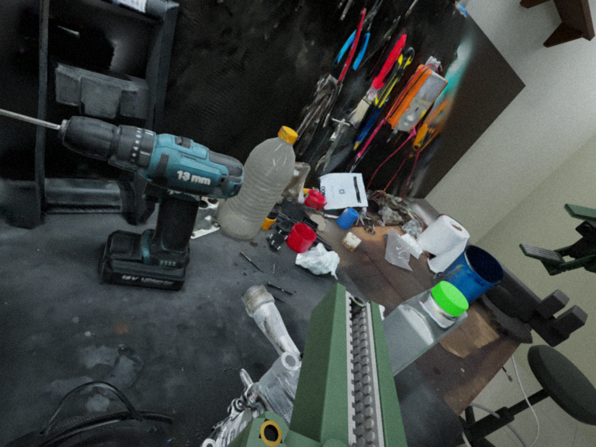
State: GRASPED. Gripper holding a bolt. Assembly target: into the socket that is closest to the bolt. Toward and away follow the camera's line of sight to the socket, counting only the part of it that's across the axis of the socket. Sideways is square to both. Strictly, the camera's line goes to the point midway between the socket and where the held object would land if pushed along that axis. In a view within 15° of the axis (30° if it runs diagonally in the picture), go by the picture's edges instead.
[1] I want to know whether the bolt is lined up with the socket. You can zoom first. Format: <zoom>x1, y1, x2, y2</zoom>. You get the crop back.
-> <zoom>250, 320, 350, 420</zoom>
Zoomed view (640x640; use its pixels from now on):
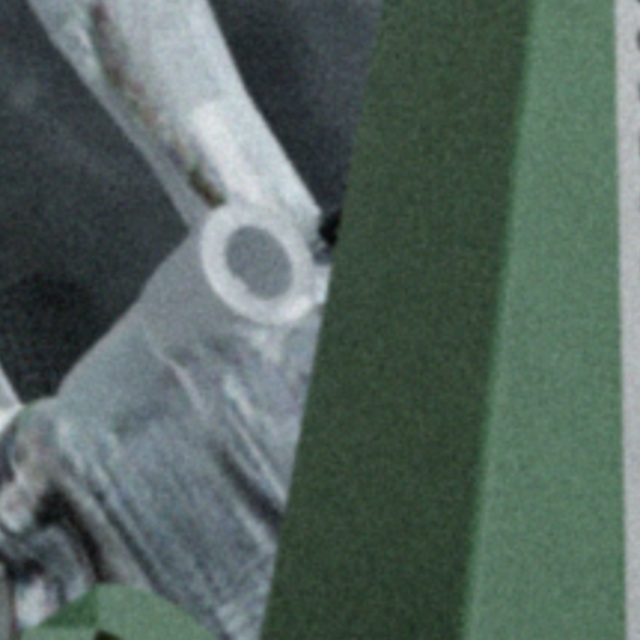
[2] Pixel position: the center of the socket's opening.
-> (259, 261)
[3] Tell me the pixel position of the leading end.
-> (343, 245)
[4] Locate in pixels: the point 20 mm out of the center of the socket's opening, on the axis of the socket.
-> (377, 135)
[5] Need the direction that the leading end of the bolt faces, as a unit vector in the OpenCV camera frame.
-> [-0.50, 0.72, 0.47]
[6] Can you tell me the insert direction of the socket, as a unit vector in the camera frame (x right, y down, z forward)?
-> [-0.49, 0.71, 0.50]
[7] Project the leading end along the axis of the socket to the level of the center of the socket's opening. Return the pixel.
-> (271, 320)
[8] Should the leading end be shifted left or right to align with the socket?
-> Left
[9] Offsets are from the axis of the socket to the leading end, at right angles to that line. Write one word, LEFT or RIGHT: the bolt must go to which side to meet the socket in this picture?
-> LEFT
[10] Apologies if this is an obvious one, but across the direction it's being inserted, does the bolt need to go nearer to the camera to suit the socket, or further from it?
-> further
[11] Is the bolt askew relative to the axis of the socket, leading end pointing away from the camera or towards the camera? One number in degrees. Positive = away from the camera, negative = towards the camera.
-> -2
